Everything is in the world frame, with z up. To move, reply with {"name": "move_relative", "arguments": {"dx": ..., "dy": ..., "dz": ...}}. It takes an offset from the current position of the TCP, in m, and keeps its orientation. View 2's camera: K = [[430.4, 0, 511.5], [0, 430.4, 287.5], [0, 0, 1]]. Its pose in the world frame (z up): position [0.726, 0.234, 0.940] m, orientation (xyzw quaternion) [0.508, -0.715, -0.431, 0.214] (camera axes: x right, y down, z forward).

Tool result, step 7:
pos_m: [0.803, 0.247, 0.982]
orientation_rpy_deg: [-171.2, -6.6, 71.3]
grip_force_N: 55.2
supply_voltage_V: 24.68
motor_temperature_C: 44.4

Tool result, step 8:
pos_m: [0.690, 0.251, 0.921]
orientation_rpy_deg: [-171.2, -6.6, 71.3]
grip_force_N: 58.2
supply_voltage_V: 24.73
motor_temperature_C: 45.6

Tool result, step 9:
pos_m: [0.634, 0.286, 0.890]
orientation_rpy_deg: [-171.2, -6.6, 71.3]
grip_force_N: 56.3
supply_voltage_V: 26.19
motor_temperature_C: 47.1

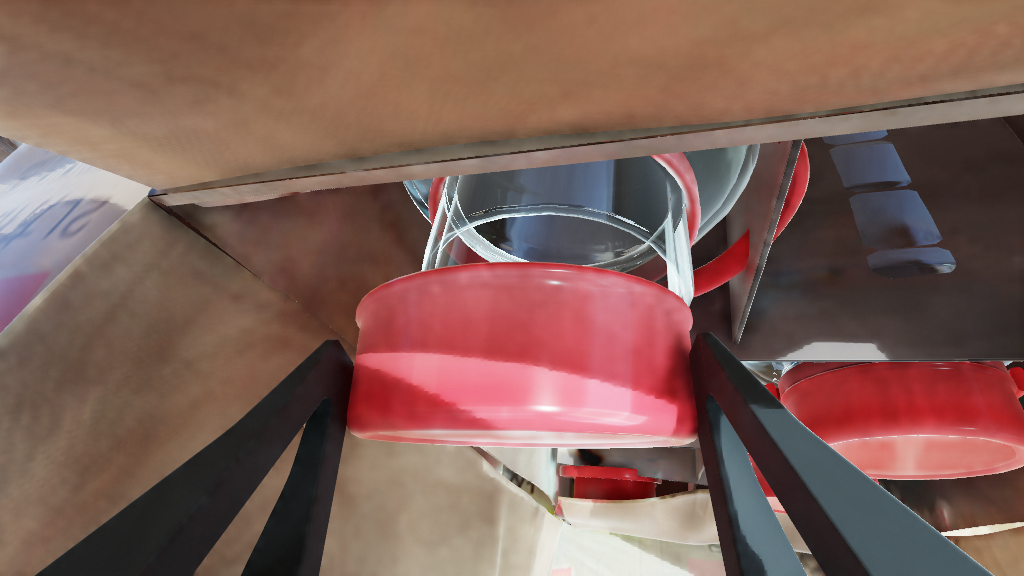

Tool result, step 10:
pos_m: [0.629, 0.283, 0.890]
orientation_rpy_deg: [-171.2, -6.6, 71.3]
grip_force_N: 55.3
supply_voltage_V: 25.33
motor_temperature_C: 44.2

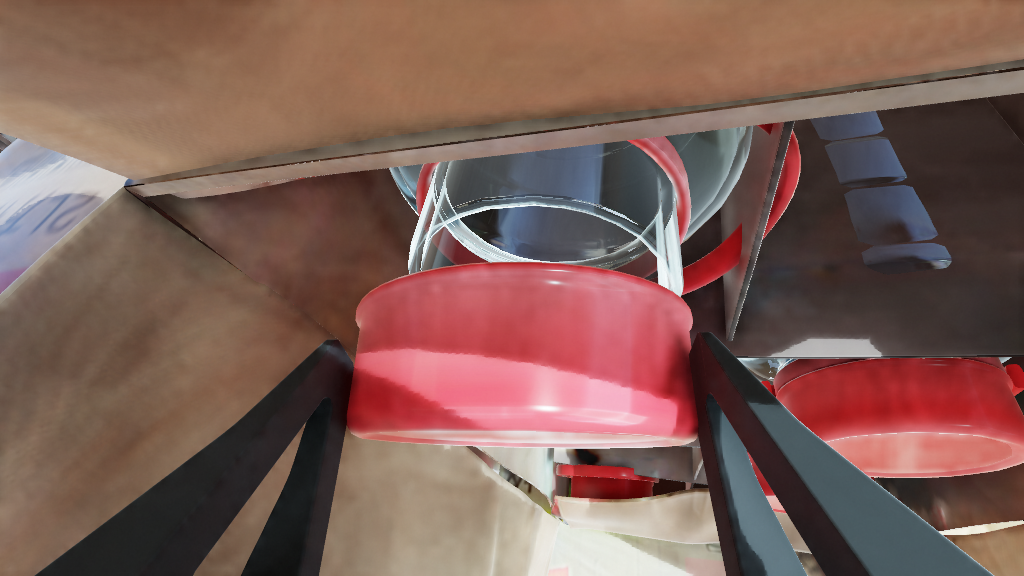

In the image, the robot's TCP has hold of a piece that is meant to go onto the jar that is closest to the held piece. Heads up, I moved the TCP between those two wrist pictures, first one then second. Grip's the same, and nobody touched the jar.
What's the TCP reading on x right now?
0.629 m
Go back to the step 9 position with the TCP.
{"name": "move_relative", "arguments": {"dx": 0.005, "dy": 0.003, "dz": 0.000}}
